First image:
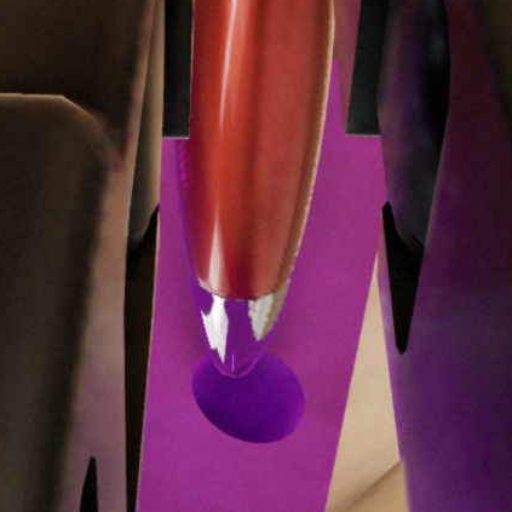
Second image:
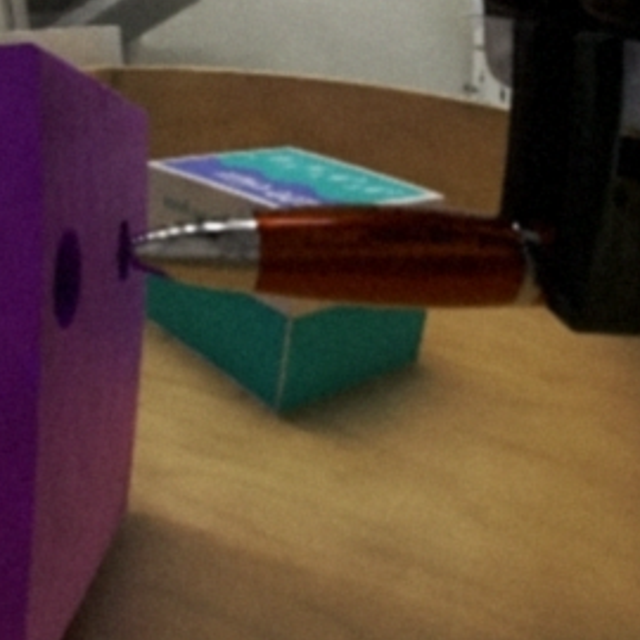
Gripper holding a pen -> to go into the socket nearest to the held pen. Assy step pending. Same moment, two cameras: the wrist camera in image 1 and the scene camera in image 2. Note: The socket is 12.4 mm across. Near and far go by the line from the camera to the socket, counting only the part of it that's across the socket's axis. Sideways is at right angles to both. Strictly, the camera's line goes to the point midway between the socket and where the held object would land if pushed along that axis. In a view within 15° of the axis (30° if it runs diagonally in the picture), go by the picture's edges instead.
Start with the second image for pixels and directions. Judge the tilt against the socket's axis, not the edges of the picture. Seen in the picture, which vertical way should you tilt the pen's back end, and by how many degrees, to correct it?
Down, 5.2°
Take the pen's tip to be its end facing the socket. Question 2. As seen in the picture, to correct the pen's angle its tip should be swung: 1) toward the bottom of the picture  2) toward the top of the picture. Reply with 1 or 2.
2
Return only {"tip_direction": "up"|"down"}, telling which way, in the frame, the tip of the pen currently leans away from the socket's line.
{"tip_direction": "down"}
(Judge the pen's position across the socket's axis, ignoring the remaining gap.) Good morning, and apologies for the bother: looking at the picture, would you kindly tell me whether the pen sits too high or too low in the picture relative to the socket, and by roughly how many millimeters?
Too high, by 3.8 mm
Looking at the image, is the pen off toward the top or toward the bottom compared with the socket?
It's off toward the top of the image.
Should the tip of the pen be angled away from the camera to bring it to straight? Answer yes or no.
yes
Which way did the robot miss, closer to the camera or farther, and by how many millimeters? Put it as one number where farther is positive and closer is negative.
+2.5 mm
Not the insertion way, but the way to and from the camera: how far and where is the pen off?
2.5 mm too far from the camera
